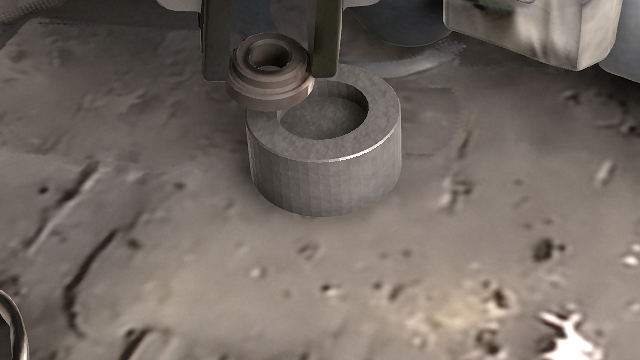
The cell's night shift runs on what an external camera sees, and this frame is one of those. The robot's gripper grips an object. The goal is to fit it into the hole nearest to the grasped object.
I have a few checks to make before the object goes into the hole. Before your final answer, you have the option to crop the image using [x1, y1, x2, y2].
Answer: [40, 0, 390, 350]
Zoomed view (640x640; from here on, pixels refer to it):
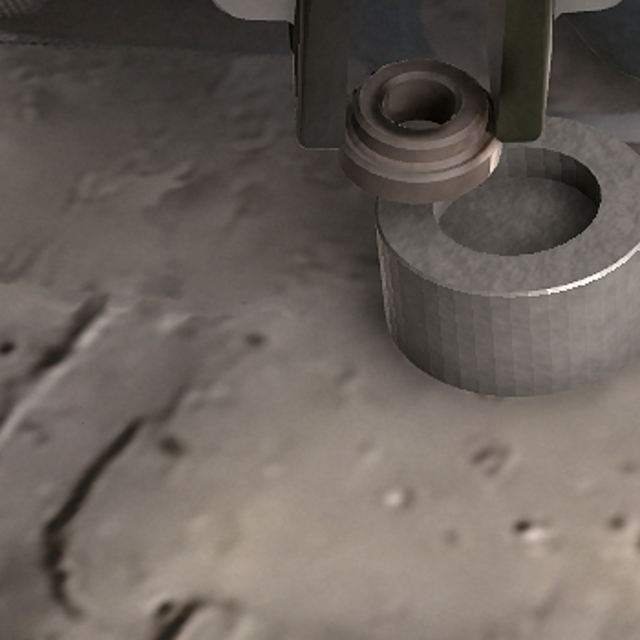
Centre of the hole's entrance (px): [516, 199]
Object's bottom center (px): [418, 148]
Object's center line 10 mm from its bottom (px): [420, 99]
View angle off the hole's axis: 51 deg
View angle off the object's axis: 47 deg
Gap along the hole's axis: 9.1 mm
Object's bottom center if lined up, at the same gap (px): [514, 152]
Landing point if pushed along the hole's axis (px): [422, 195]

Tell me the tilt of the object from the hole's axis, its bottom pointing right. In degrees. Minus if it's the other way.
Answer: -5

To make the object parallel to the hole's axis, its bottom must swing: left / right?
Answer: Right

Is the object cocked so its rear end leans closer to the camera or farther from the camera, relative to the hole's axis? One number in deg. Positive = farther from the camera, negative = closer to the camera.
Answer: -6

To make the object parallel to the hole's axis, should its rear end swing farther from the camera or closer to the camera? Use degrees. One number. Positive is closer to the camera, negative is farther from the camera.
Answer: -6

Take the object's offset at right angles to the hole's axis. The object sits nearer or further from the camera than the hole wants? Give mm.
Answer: Further, 2.7 mm.

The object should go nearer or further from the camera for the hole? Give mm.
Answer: Nearer, 2.7 mm.

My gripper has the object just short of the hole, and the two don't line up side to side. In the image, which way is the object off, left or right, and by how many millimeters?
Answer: Left, 14.3 mm

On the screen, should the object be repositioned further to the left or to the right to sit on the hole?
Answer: It should be repositioned further to the right.
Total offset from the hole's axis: 14.6 mm
